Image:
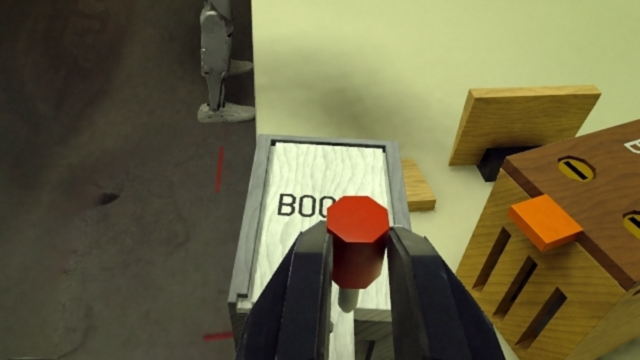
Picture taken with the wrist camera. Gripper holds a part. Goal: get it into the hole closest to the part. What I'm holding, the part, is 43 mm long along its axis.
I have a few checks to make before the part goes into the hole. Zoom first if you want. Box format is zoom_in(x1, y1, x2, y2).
zoom_in(230, 200, 390, 360)
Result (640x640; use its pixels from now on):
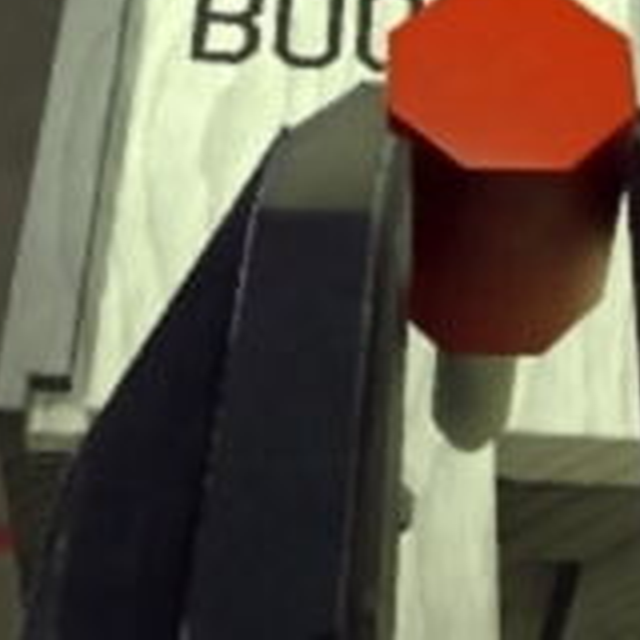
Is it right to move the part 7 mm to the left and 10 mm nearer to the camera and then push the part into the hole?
Not yet. That move goes the wrong way. Shift the part 7 mm to the left and 10 mm further from the camera. Then slide it straight in.
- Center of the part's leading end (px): (467, 436)
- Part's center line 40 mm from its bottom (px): (507, 101)
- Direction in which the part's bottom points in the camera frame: [-0.02, 0.71, 0.70]
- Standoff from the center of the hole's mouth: 30 mm
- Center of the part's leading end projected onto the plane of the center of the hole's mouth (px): (436, 615)
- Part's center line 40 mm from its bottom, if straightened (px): (525, 97)
